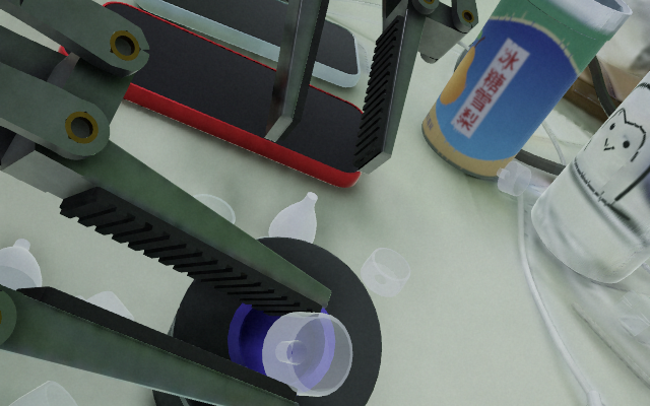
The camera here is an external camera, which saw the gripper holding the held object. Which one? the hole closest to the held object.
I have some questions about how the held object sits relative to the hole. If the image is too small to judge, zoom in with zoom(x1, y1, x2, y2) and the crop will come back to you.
zoom(150, 206, 350, 406)
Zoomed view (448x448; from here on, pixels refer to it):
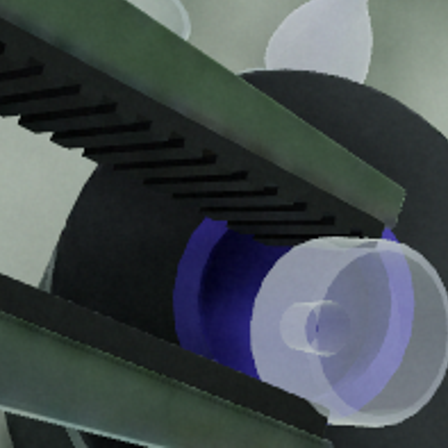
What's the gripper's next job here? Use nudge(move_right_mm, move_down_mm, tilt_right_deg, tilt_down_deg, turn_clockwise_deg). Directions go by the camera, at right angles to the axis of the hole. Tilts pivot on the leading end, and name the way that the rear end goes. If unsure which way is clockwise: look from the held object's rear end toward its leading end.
nudge(1.9, -4.0, -19, -6, 0)
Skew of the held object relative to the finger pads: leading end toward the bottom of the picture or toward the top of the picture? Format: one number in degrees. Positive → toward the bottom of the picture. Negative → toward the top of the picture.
-1
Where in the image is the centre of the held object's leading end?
(299, 326)
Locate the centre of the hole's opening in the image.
(296, 300)
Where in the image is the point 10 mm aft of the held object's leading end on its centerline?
(347, 329)
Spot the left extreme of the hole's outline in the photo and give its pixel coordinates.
(197, 296)
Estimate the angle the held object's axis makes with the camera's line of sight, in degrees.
32
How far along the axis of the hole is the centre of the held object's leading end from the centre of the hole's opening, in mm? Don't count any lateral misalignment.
Unclear from nearly end-on: roughly 0 to 17 mm. A side view would help.
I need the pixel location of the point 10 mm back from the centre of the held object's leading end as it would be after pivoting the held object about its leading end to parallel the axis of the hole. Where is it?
(319, 318)
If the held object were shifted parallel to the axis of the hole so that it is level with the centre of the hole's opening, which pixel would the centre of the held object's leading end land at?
(280, 333)
